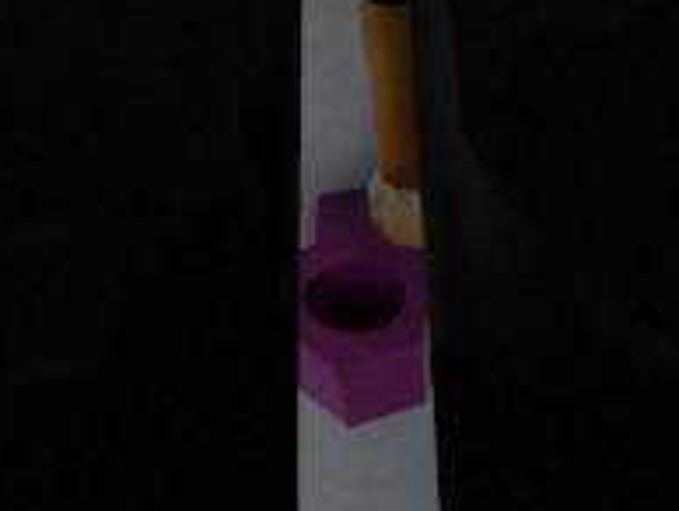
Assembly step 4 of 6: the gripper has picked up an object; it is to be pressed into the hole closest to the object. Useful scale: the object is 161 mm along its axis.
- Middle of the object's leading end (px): (419, 232)
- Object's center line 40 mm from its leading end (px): (397, 48)
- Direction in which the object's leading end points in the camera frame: [0.07, 0.62, 0.78]
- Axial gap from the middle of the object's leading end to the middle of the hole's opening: 11.3 mm
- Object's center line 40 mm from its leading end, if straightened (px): (399, 29)
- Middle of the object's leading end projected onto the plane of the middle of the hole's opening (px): (423, 276)
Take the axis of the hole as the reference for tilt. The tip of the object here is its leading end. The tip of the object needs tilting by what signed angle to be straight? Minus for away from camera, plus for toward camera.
+4°
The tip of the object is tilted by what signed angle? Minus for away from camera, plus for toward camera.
-4°
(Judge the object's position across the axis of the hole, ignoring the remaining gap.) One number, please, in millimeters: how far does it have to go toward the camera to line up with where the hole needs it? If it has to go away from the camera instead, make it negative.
+1.7 mm
